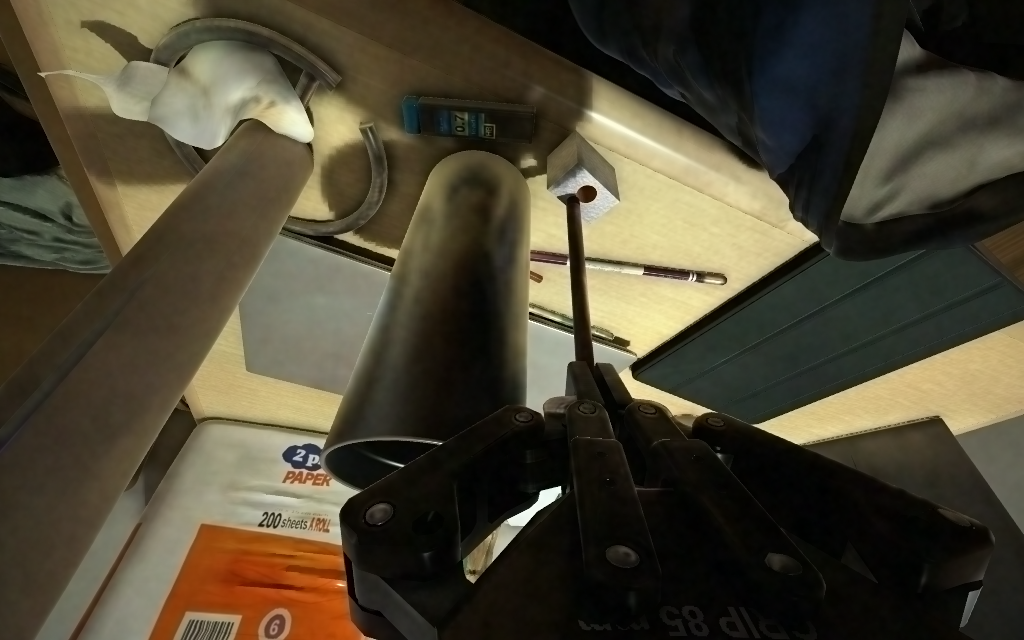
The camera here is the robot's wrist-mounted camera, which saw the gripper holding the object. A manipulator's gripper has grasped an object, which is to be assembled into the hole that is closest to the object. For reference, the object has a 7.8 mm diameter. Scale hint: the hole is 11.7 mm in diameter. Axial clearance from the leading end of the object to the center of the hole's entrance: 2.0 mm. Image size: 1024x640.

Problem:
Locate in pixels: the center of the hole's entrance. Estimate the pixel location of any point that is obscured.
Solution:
(586, 194)

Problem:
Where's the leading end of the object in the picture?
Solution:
(572, 200)

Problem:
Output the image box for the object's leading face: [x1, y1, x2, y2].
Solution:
[565, 194, 579, 205]

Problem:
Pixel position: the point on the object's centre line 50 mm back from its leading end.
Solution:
(577, 265)

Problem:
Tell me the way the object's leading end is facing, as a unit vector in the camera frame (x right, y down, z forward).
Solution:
[0.04, -0.82, 0.57]

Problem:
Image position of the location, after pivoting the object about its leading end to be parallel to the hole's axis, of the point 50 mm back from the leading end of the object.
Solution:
(575, 259)

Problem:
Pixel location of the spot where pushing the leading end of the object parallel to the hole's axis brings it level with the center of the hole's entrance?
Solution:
(572, 198)

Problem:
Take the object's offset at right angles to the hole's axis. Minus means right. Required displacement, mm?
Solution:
-8.0 mm

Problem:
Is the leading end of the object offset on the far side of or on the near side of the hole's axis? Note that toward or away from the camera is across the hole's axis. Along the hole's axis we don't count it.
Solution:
far side

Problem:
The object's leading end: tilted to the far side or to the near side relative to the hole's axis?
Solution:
near side

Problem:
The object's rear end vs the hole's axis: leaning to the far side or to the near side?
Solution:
far side

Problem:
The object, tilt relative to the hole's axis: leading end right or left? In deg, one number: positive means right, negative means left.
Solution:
-1
